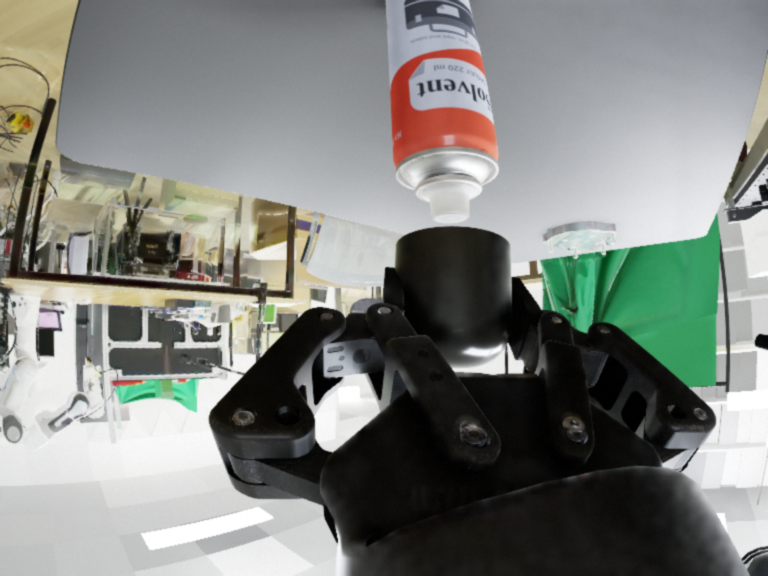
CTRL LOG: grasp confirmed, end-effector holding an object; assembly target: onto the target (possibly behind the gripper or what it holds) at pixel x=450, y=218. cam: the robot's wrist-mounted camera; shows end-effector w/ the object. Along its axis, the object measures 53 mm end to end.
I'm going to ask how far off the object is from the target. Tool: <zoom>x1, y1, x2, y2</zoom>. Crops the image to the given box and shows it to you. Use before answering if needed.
<zoom>330, 180, 550, 400</zoom>
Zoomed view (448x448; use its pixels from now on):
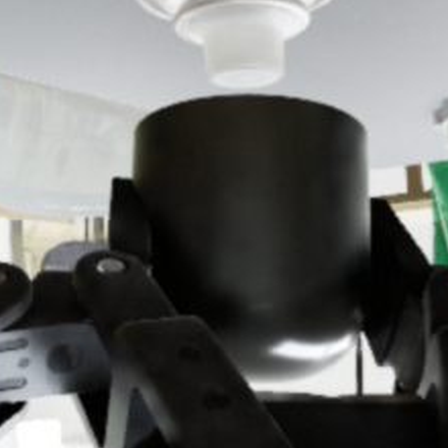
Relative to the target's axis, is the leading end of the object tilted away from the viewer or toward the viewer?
away
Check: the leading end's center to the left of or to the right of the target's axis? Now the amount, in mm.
0 mm
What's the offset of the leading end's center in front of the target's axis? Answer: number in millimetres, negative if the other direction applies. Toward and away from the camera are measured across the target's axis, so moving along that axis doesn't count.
4
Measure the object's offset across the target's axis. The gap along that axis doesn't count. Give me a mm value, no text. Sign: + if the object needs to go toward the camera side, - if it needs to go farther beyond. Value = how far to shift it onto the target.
-4
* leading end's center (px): [250, 139]
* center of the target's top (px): [246, 79]
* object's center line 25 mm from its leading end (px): [249, 250]
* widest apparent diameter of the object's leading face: 234 px
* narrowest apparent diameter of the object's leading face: 81 px
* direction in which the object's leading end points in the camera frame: [0.06, -0.97, 0.23]
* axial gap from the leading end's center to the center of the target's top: 15 mm
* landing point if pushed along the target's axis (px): [246, 74]
